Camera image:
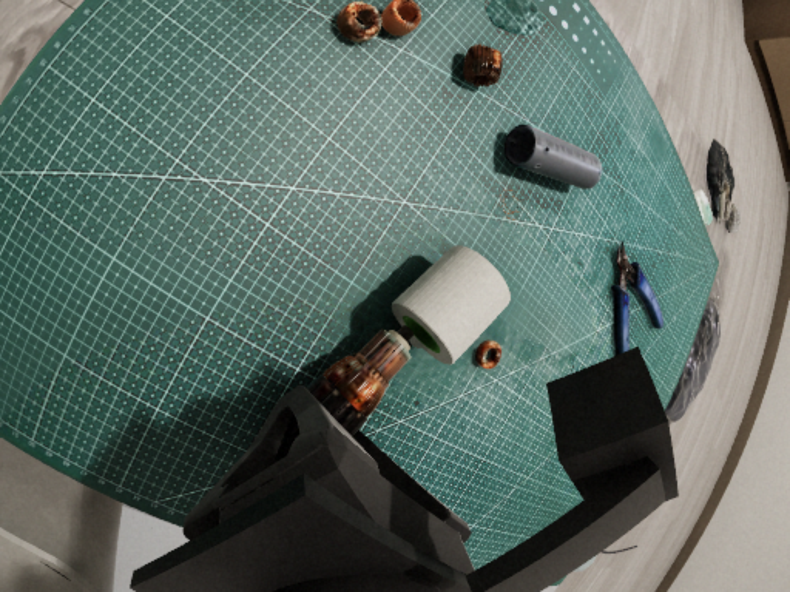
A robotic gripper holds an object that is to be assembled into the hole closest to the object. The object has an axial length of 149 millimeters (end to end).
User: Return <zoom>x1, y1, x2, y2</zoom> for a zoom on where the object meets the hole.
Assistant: <zoom>280, 290, 470, 480</zoom>
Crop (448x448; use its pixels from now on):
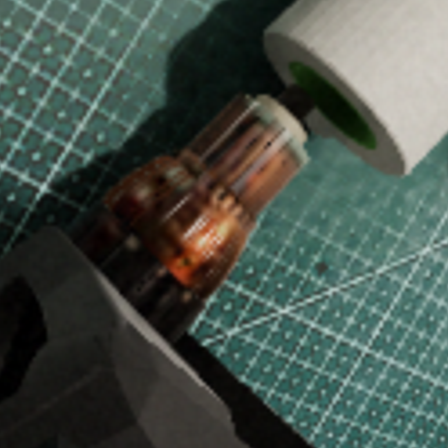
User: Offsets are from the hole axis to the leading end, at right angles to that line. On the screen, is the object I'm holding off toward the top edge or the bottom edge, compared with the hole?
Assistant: top
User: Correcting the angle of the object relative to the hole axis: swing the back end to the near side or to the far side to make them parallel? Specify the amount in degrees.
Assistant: 1° to the near side
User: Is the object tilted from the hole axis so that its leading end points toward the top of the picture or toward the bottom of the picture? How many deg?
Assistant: 2° up
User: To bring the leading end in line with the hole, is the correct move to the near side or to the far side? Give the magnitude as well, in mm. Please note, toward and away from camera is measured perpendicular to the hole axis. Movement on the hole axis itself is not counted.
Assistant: Unclear from this view: probably between 7.0 mm to the near side and 5.0 mm to the far side. A closer look or another angle would help.
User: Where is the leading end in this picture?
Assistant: [304, 94]
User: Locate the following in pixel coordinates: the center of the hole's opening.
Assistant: [332, 106]
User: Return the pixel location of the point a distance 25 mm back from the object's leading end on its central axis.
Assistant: [217, 184]
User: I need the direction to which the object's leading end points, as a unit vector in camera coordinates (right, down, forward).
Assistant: [0.69, -0.68, 0.24]
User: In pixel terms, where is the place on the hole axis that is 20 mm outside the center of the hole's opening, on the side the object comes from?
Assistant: [260, 177]
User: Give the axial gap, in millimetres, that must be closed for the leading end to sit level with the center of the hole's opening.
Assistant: 1.5 mm
